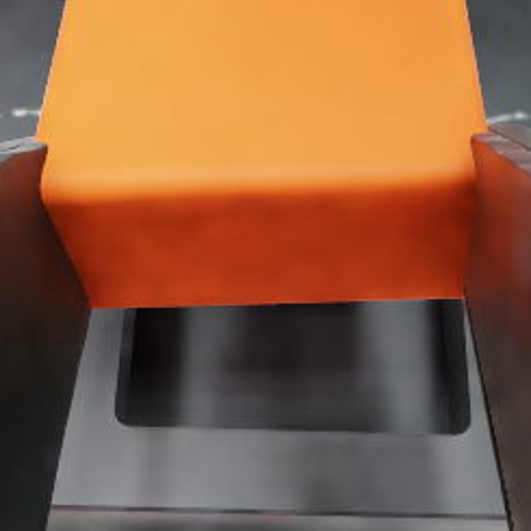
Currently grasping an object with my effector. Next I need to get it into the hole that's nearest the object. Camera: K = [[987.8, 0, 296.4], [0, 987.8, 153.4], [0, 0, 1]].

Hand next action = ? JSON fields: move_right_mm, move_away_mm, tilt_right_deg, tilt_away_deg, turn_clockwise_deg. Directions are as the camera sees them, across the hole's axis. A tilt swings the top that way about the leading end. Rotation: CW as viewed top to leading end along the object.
{"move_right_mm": 4.3, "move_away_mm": -5.8, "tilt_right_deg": 7, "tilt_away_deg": -11, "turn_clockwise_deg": 1}
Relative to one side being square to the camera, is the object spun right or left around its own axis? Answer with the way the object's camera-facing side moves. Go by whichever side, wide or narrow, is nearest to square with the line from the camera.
Left
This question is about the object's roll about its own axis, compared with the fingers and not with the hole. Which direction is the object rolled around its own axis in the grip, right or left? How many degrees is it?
Left, 0.2°
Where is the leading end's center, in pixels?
[274, 195]
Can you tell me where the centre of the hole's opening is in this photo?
[295, 306]
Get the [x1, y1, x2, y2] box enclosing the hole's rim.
[112, 189, 472, 435]
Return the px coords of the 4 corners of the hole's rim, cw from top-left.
[136, 189], [455, 201], [472, 435], [112, 425]
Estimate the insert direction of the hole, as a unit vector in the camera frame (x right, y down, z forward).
[-0.06, 0.48, 0.87]
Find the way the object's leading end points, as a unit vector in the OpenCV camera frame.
[0.05, 0.65, 0.76]
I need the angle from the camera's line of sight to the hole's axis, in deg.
20.3°
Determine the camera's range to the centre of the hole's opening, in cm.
13.3 cm
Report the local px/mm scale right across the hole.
7.5
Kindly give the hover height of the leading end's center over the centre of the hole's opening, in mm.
20.3 mm
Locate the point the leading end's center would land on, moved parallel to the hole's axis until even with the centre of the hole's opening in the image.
[268, 261]
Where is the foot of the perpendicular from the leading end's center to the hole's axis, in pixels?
[305, 244]
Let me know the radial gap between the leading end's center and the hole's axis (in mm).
7.3 mm
